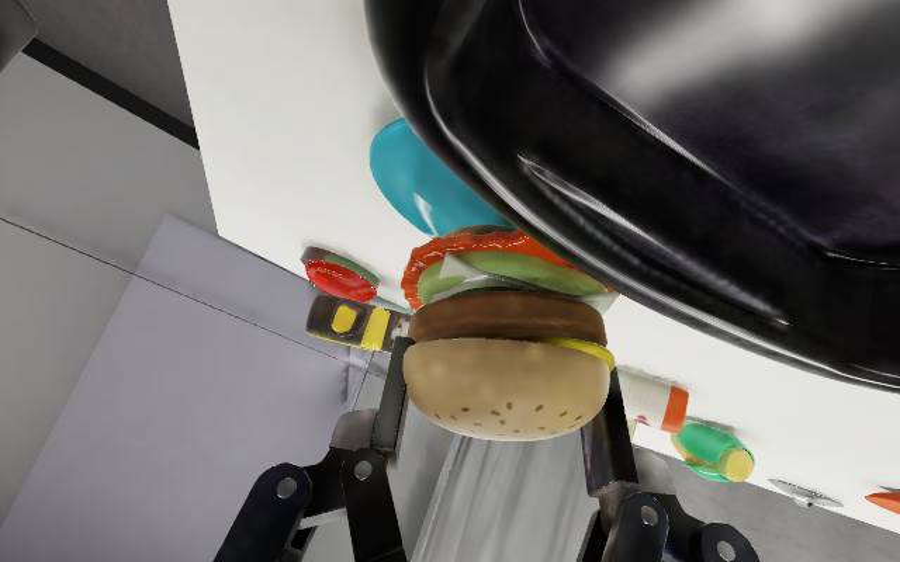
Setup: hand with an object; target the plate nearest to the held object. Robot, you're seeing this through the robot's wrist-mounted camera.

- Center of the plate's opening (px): (494, 220)
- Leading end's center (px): (490, 255)
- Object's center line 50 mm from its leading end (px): (486, 386)
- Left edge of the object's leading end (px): (431, 247)
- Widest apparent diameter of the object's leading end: 120 px
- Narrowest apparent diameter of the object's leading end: 59 px
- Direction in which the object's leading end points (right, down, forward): [0.07, -0.90, 0.43]
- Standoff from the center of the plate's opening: 8 mm
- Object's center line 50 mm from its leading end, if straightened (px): (440, 377)
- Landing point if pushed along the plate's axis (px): (497, 237)

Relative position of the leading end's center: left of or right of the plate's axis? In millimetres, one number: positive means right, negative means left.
3

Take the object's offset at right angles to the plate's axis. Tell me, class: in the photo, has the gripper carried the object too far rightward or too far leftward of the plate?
It has carried it too far rightward.

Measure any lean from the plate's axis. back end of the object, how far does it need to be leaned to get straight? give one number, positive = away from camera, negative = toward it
+10°

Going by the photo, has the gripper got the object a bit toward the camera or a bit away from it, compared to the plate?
A bit away from the camera, 13 mm.

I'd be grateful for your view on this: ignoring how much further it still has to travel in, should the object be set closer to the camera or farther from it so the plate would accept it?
closer

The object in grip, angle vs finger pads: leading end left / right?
Left

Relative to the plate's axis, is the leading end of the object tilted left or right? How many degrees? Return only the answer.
Left, 18 deg

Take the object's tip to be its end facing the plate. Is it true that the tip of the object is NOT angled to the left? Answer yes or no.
no
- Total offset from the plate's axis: 13 mm
